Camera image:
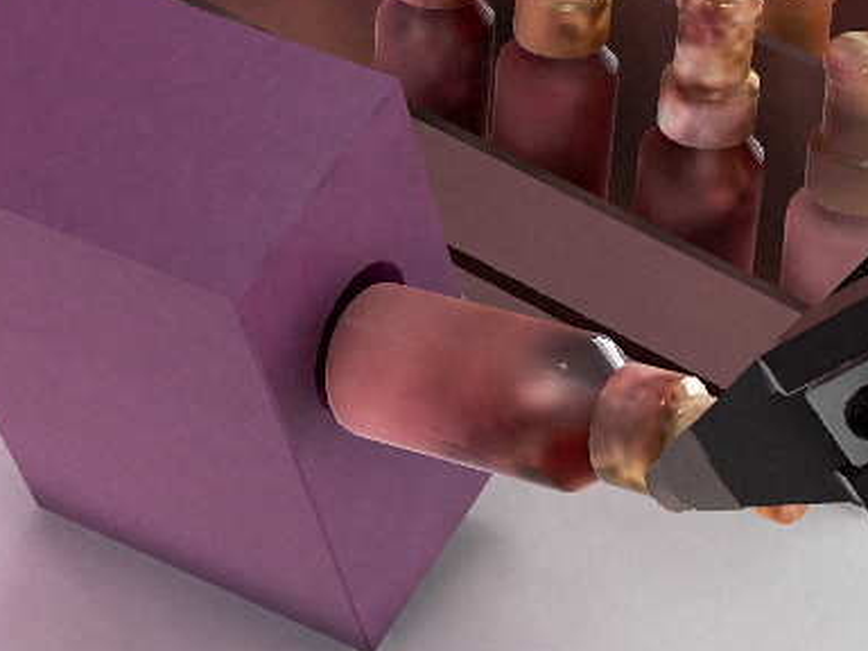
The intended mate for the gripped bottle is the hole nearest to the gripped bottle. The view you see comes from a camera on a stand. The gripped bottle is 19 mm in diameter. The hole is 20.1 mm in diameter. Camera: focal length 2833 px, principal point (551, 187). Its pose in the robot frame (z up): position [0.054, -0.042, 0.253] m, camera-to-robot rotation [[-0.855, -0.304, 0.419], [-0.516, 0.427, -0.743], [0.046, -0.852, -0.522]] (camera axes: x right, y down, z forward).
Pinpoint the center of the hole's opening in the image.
(361, 337)
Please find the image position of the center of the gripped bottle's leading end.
(363, 355)
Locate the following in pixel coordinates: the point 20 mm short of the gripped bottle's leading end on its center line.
(503, 391)
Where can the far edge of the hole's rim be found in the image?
(395, 351)
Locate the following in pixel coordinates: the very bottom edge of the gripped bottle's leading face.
(341, 429)
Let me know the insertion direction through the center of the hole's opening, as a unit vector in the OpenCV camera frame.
[-0.86, -0.30, 0.42]
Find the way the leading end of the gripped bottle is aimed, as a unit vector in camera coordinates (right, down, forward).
[-0.86, -0.18, 0.48]
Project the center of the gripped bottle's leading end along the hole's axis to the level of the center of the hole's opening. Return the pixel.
(338, 345)
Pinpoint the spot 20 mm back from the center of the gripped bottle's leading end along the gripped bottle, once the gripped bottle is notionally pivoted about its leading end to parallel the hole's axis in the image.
(503, 411)
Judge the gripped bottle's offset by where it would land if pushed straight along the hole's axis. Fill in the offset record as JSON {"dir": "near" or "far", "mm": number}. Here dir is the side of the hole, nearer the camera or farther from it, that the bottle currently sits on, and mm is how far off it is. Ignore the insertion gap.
{"dir": "near", "mm": 4.9}
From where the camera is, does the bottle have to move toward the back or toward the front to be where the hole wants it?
back
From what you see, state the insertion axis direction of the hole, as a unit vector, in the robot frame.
[1.00, 0.00, 0.00]
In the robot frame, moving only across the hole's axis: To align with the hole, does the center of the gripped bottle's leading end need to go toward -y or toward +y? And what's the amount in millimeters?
5.0 mm -y
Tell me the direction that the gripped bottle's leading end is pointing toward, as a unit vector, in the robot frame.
[0.99, 0.01, -0.13]
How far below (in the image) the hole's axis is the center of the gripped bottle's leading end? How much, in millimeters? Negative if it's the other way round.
1.9
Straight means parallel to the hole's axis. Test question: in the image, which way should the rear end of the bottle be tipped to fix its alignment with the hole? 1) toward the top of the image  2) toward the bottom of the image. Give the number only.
2
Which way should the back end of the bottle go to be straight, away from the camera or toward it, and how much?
Away from the camera, 5 degrees.
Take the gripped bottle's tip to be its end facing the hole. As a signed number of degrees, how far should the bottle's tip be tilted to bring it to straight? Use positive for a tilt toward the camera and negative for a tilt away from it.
+5°
